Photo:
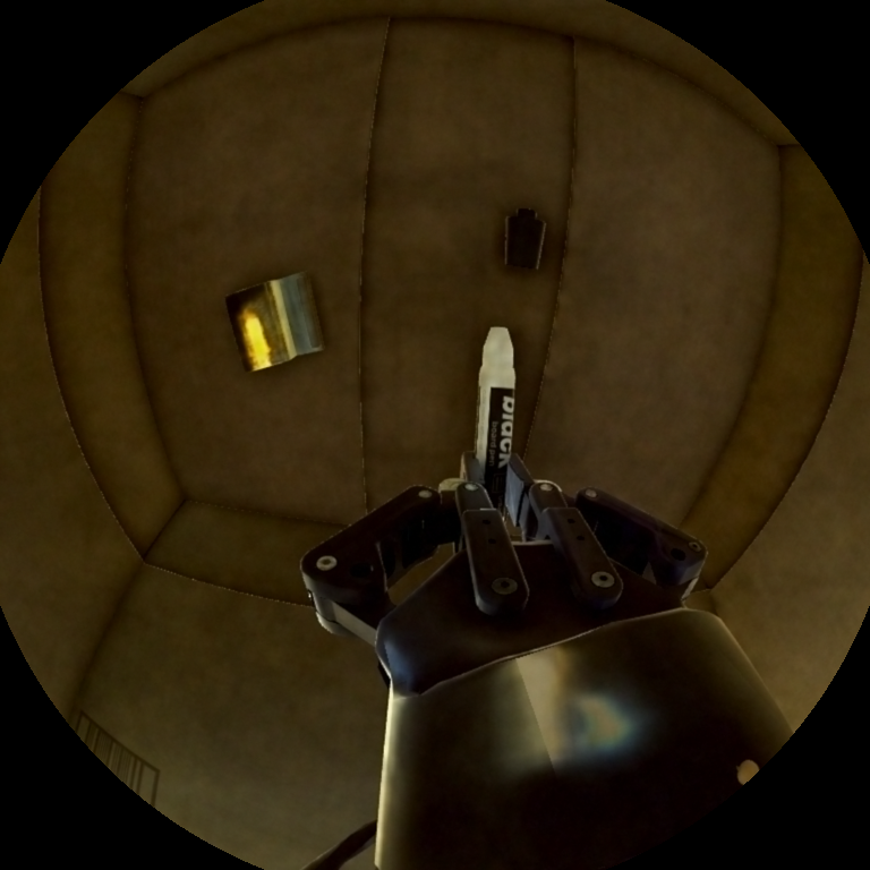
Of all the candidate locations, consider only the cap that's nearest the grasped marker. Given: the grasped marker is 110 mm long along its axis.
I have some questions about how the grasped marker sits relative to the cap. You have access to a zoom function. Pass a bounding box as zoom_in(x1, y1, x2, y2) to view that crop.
zoom_in(390, 230, 600, 440)
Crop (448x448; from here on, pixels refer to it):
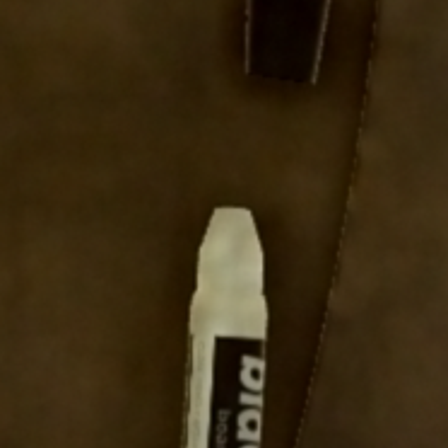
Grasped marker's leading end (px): [232, 211]
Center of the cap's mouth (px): [280, 77]
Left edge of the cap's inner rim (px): [247, 72]
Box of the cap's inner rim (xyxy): [247, 72, 312, 82]
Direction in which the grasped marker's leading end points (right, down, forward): [0.04, -0.99, -0.15]
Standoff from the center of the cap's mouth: 31.8 mm
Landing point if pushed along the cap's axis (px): [247, 72]

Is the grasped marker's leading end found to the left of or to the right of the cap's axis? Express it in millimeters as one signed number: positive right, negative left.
-7.1

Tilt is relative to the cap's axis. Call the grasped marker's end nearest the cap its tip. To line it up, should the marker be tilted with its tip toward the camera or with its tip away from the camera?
Tilt it 21° with its tip toward the camera.

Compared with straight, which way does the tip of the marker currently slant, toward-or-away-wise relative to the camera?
Away from the camera

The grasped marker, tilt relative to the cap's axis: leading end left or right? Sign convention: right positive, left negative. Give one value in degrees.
-6

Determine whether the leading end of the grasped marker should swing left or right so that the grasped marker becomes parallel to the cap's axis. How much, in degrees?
6 degrees right
